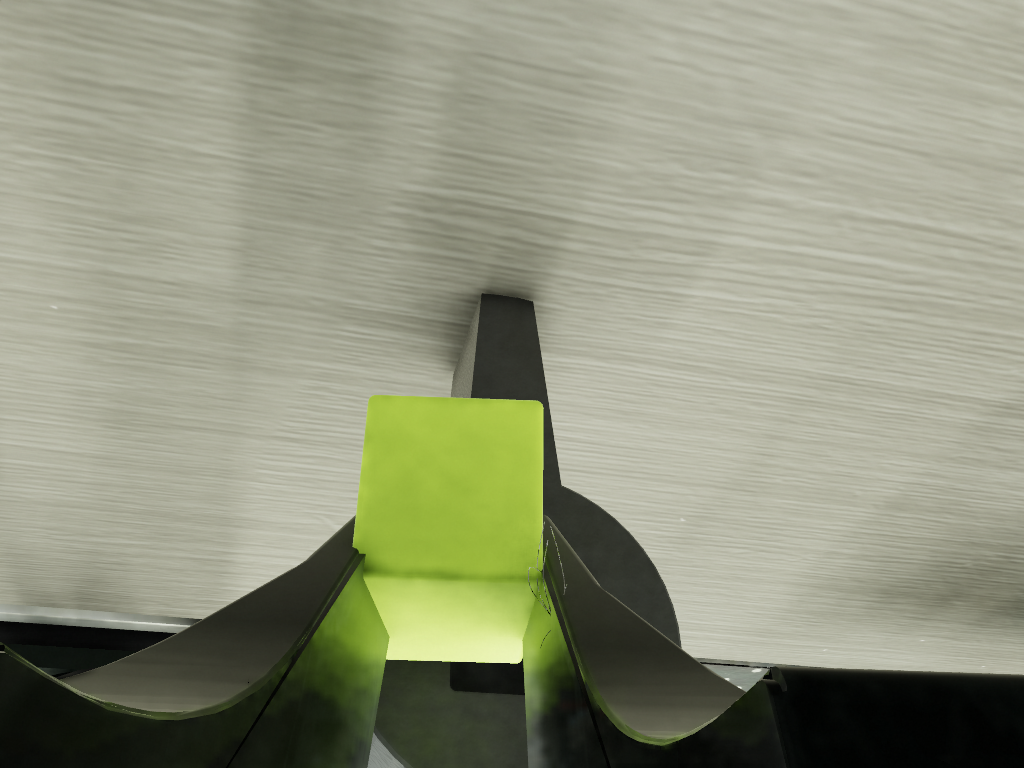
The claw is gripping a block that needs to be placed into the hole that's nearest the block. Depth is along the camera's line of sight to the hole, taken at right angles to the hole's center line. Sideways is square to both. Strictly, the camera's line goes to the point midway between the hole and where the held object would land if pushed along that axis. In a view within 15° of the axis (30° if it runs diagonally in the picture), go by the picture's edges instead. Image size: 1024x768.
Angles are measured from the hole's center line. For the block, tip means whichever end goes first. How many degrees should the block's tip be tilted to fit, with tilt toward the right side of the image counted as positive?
-7°

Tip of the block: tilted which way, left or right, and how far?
7° to the right

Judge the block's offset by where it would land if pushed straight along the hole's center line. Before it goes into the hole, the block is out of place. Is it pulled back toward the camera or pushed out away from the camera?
Pulled back

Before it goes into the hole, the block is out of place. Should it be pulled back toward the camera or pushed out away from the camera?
Pushed out

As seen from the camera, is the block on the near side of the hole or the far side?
near

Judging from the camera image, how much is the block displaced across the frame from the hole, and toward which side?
14 mm toward the left

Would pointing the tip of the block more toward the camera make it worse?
No
